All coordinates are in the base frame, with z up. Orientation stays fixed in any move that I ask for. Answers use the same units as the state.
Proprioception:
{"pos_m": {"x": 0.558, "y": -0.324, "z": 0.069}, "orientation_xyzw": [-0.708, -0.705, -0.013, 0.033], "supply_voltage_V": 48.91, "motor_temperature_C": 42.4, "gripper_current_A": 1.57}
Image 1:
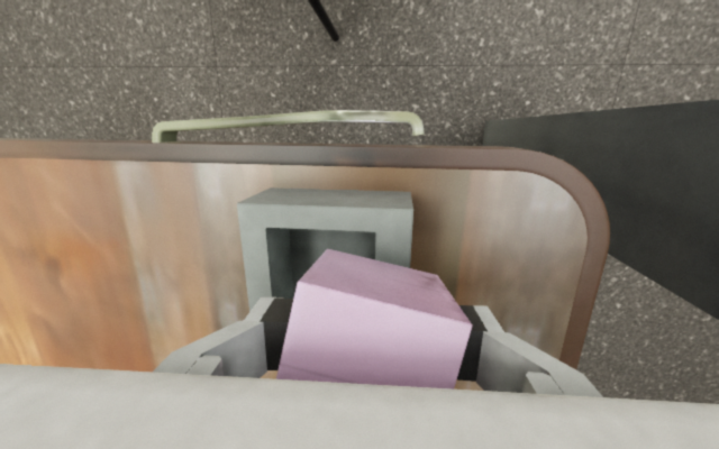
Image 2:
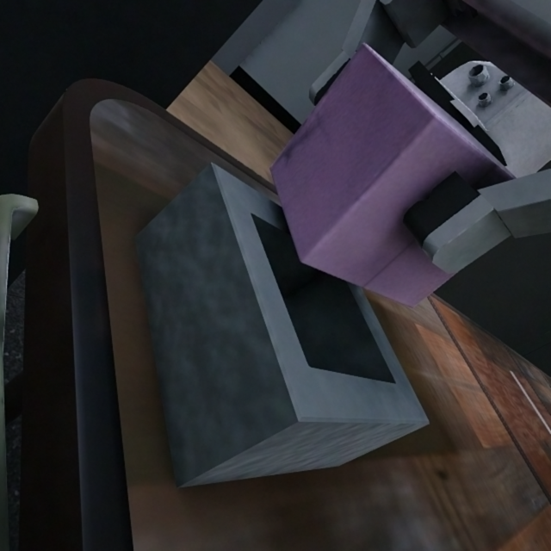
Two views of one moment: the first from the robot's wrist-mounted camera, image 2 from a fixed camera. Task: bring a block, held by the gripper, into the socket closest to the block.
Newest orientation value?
[-0.708, -0.705, -0.013, 0.033]
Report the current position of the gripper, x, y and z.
{"x": 0.558, "y": -0.324, "z": 0.069}
